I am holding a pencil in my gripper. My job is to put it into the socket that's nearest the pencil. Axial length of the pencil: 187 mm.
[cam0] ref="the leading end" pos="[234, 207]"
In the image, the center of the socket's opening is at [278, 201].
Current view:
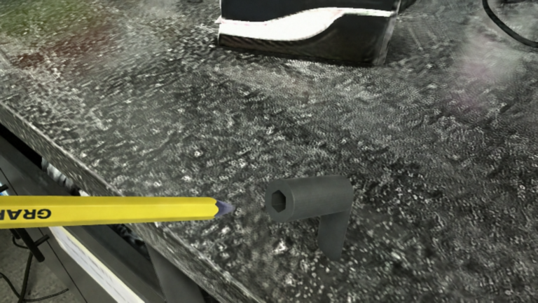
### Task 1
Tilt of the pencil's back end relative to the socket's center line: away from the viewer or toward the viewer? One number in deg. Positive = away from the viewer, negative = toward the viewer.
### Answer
-5
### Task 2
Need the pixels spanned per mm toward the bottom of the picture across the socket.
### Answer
2.6
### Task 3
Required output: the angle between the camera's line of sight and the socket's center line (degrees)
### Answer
47
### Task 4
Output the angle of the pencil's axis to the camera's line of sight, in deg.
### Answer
49
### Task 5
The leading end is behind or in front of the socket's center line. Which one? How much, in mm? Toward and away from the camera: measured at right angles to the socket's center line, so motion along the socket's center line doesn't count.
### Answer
4.7 mm behind
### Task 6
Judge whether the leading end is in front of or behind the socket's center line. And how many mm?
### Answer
4.7 mm behind
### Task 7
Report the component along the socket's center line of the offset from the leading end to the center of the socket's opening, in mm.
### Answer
17.4
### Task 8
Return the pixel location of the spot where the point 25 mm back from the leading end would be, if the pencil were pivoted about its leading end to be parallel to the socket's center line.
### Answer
[171, 216]
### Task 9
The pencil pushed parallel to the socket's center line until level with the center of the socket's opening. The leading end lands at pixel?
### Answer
[270, 202]
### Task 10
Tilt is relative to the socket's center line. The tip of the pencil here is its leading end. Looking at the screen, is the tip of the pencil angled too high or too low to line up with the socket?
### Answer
Too low
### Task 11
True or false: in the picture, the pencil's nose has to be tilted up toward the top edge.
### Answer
True
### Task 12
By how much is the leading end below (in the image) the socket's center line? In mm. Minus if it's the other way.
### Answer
0.2
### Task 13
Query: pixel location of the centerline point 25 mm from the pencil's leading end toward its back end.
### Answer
[174, 209]
